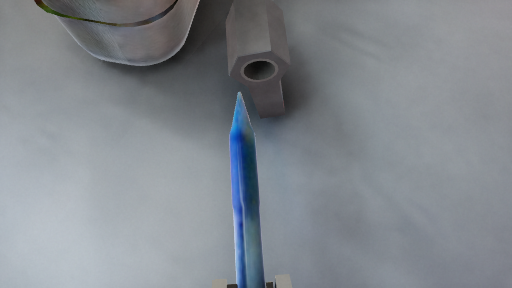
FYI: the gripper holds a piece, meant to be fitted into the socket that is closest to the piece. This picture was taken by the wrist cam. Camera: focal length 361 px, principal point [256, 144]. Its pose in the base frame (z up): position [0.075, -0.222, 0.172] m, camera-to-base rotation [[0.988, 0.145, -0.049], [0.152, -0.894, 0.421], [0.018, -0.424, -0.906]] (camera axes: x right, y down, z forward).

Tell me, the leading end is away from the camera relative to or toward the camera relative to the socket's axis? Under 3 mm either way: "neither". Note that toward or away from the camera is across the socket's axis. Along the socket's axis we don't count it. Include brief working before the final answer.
Leading end at [239, 92], socket at [259, 70]
Gap along the axis ≈ 18.0 mm
Pushed straight in, it lands at [236, 55]
Its miss has a component of 17.6 px toward the camera
Scale that way ≈ 1.49 px/mm
Offset = 17.6 / 1.49 = 11.8 mm
=> Toward

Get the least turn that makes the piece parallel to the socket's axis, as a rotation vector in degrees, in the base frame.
[0, 0, 0]

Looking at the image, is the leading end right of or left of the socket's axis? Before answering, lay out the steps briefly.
Leading end at [239, 92], socket at [259, 70]
Gap along the axis ≈ 18.0 mm
Pushed straight in, it lands at [236, 55]
Its miss has a component of 21.1 px left
Scale that way ≈ 2.38 px/mm
Offset = 21.1 / 2.38 = 8.9 mm
=> Left

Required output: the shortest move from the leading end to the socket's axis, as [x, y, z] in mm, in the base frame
[9.2, 2.2, -11.3]

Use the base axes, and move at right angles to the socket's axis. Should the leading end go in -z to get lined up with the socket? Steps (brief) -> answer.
Move right ≈ 8.9 mm, along [0.97, 0.23, 0.05]
Move away from the camera ≈ 11.8 mm, along [0.05, 0.01, -1.00]
z: 8.9 × 0.05 + 11.8 × -1.0 = -11.4 mm
=> Yes

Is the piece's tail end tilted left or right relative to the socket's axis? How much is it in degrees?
0°

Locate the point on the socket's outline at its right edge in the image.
[275, 69]

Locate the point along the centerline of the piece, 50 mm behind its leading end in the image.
[248, 222]

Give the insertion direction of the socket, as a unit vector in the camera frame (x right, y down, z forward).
[-0.08, -0.90, 0.42]

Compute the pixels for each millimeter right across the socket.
2.3

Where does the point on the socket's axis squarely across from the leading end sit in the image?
[263, 106]
